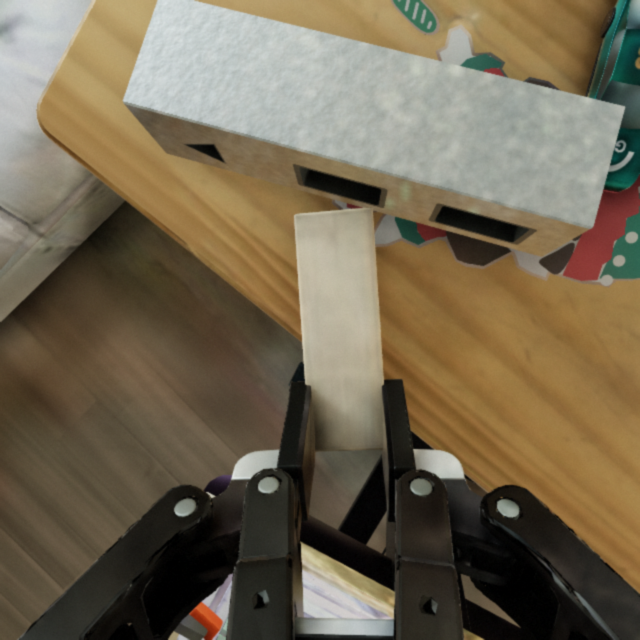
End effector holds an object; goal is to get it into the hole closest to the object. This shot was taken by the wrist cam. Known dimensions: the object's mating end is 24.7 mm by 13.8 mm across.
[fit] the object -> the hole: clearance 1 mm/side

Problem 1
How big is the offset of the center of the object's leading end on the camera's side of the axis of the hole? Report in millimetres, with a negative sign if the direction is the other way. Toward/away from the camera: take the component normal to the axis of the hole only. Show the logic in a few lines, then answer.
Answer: Leading end at x=334, y=214, hole at x=340, y=187
Gap along the axis ≈ 9.3 mm
Pushed straight in, it lands at x=342, y=187
Its miss has a component of 0.3 px towards the camera
Scale that way ≈ 1.05 px/mm
Offset = 0.3 / 1.05 = 0.3 mm
Answer: 0.3
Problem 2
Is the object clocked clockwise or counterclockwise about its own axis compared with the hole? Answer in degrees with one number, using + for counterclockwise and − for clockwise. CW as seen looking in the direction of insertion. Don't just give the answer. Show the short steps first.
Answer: Across its leading end, its midline runs from x=296, y=217 to x=372, y=210
Matched to the hole, that would run from x=296, y=217 to x=372, y=211
So it's rolled about 2° counterclockwise
Answer: 2
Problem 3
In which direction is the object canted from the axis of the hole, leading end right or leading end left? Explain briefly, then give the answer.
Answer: Leading end at x=334, y=214
50 mm back along its center line: x=344, y=368
If it were straight, that would be at x=288, y=362
The difference has a component of 55.6 px right
At about 3.11 px/mm, that's 55.6 / 3.11 = 17.9 mm
Its rear end leans asin(17.9 / 50) = 21° that way, so its leading end points left
Answer: Left
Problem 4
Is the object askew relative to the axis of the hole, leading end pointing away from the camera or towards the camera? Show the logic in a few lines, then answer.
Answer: If it were straight, the object would be seen about 74° from end-on
It's seen about 79° from end-on
Its rear end leans 79 - 74 = 5° away from the camera, so its leading end points towards the camera
Answer: Towards
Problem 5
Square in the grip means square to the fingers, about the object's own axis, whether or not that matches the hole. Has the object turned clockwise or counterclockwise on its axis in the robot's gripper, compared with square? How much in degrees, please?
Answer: 2° counterclockwise
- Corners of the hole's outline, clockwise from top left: x=298, y=166, x=381, y=189, x=378, y=205, x=303, y=185
